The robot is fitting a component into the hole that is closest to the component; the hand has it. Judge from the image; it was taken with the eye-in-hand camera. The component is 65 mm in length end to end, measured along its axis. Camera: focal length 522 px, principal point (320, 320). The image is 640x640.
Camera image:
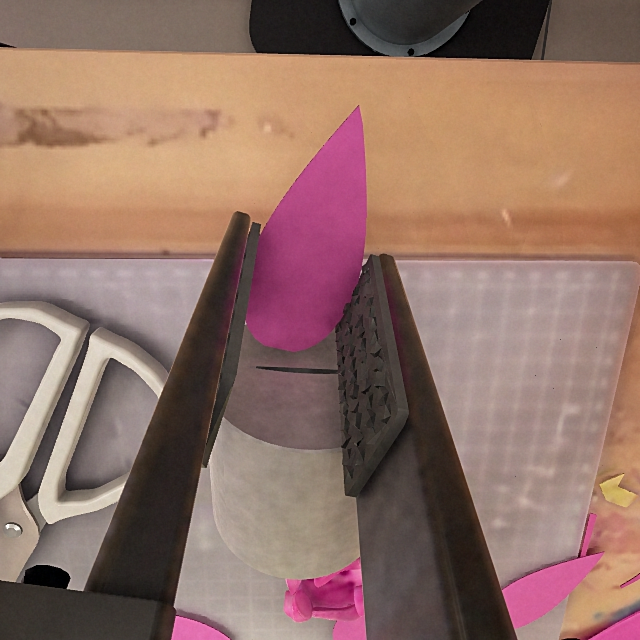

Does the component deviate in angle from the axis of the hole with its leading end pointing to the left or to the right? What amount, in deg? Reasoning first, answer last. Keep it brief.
Leading end at (279, 348)
50 mm back along its center line: (336, 176)
If it were straight, that would be at (285, 162)
The difference has a component of 51.2 px to the right
At about 4.78 px/mm, that's 51.2 / 4.78 = 10.7 mm
Its rear end leans asin(10.7 / 50) = 12° that way, so its leading end points to the left
So: left, 12°

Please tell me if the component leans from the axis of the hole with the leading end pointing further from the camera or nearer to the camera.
further

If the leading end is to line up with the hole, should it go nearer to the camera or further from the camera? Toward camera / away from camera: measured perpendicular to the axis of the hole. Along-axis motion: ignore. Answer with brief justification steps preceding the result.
Leading end at (279, 348), hole at (308, 370)
Gap along the axis ≈ 2.6 mm
Pushed straight in, it lands at (278, 355)
Its miss has a component of 13.5 px further from the camera
Scale that way ≈ 2.45 px/mm
Offset = 13.5 / 2.45 = 5.5 mm
So: nearer

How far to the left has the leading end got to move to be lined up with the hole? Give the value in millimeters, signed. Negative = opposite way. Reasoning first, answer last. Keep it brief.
Leading end at (279, 348), hole at (308, 370)
Gap along the axis ≈ 2.6 mm
Pushed straight in, it lands at (278, 355)
Its miss has a component of 30.3 px to the left
Scale that way ≈ 3.78 px/mm
Offset = 30.3 / 3.78 = 8.0 mm
So: -8.0

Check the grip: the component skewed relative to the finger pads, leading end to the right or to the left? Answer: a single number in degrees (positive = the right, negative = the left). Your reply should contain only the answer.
2

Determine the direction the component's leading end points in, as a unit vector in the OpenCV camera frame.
[-0.28, 0.75, 0.60]
